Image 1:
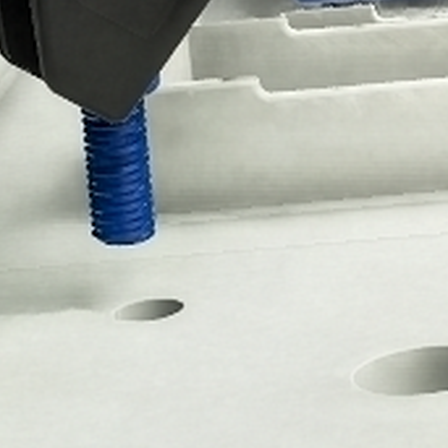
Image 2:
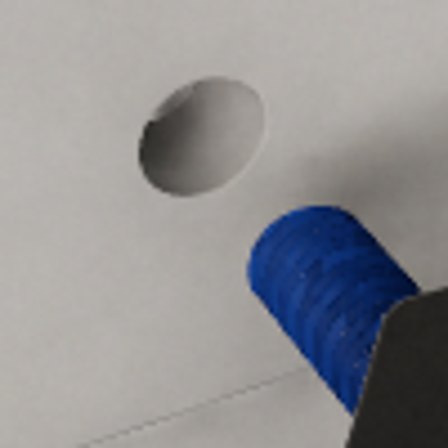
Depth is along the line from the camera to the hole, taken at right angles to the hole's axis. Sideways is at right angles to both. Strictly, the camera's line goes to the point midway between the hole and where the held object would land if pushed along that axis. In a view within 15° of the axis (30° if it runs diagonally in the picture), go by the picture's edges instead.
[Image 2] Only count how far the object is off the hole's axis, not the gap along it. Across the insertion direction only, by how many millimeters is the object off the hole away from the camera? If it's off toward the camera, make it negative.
+5.3 mm

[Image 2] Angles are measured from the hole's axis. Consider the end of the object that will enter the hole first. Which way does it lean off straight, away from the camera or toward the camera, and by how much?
Away from the camera, 7°

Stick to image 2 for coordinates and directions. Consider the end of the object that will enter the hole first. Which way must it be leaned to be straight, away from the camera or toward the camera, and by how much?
Toward the camera, 7°

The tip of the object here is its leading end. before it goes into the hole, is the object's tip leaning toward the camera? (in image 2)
no
